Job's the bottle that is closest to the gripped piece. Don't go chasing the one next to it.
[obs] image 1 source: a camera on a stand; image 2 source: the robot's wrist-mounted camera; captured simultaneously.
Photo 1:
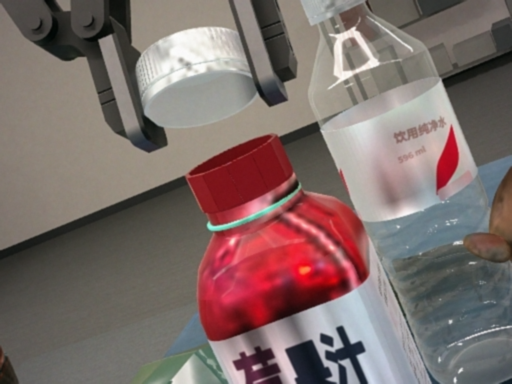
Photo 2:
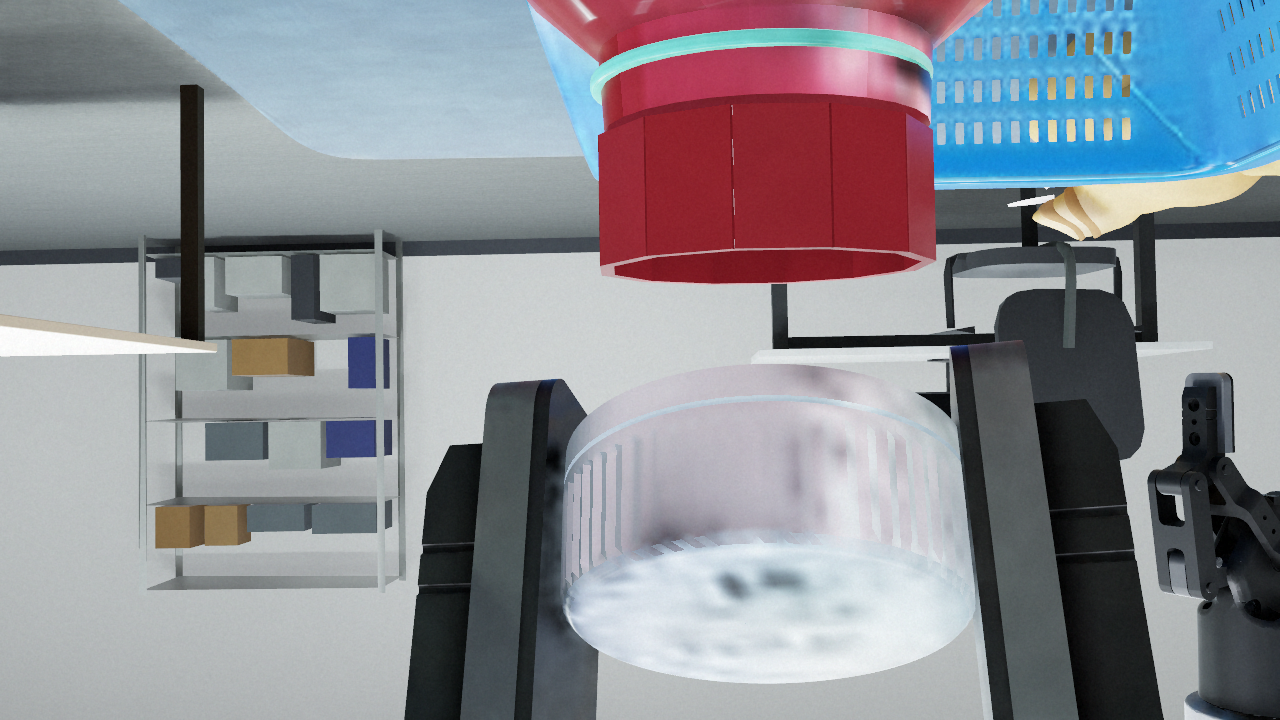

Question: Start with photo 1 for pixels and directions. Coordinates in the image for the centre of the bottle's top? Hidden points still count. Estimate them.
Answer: (230, 155)
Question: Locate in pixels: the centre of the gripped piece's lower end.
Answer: (203, 100)
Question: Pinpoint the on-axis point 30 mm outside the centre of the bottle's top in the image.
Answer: (191, 73)
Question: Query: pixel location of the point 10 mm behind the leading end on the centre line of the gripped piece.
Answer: (196, 74)
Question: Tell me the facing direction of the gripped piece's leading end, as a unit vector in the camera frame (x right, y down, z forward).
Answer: [0.26, 0.92, -0.30]
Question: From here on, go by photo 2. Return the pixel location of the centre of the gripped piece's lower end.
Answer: (762, 466)
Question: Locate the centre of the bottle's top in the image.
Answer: (763, 268)
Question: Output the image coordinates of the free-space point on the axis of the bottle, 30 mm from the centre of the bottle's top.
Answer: (769, 563)
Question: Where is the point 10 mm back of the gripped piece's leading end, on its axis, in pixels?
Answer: (765, 557)
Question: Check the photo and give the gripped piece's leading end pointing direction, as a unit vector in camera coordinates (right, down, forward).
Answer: [0.03, -0.85, 0.52]
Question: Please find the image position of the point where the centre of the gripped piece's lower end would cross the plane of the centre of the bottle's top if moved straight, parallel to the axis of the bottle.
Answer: (758, 268)
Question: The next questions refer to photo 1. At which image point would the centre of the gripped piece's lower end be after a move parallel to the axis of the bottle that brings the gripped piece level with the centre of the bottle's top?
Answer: (229, 155)
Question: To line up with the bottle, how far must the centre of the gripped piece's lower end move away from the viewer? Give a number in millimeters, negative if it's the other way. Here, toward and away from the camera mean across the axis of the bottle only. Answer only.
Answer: -0.4
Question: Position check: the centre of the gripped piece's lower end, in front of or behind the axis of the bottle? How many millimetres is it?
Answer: 0.4 mm behind
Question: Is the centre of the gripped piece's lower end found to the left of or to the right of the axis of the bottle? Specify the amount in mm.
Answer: 0.4 mm left
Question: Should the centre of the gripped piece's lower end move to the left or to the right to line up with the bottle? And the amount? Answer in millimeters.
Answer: 0.4 mm right
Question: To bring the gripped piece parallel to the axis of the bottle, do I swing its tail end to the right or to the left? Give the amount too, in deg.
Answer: 9° left
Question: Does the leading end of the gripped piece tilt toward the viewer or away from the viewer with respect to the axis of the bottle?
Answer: Toward
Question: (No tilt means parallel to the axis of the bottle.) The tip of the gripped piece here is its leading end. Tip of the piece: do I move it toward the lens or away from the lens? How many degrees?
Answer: Away from the lens, 28°
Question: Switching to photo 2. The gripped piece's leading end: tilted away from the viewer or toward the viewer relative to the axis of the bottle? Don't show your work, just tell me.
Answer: Away
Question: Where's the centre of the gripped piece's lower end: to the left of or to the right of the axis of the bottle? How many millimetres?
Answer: 0.5 mm left
